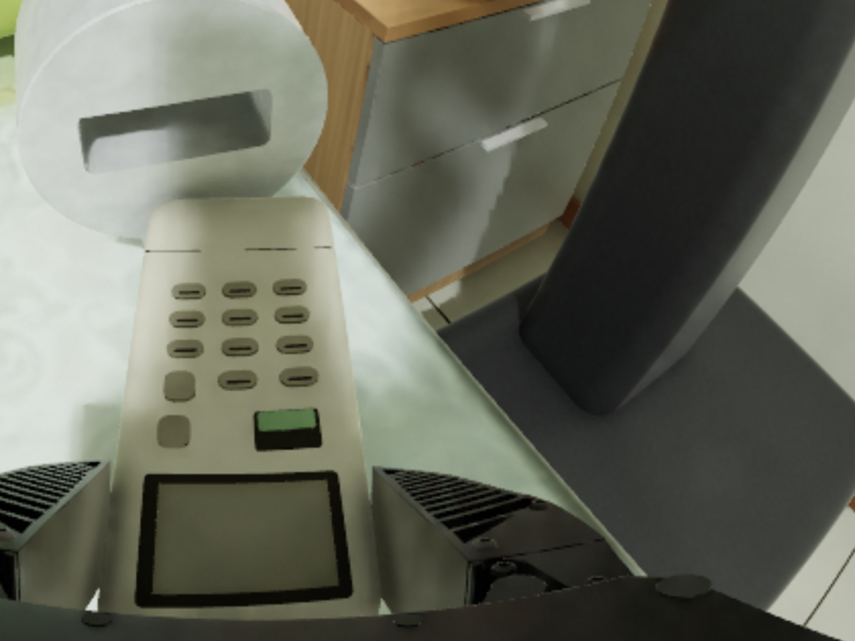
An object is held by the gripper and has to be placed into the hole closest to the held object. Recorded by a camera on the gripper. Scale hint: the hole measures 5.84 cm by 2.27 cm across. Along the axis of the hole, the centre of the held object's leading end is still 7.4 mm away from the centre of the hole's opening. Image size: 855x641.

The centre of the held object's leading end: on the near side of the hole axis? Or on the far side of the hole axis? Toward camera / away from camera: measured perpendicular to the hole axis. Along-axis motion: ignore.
Far side
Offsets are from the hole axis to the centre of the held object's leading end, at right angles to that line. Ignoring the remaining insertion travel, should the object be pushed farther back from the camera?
No.
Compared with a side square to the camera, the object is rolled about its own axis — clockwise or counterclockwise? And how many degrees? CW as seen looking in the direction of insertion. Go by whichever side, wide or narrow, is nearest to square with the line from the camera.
2 degrees counterclockwise
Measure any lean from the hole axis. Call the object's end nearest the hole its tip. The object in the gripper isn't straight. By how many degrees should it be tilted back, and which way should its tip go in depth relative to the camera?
11°, tip toward the camera
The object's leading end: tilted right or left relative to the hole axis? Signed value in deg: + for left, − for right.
-13
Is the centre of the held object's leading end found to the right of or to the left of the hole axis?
Right
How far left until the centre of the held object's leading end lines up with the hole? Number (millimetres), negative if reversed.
+9.6
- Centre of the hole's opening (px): (177, 132)
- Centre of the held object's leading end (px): (239, 218)
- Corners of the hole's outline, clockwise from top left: (75, 119), (272, 87), (270, 144), (86, 175)
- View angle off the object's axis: 40 degrees
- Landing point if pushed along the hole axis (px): (233, 202)
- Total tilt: 17 degrees
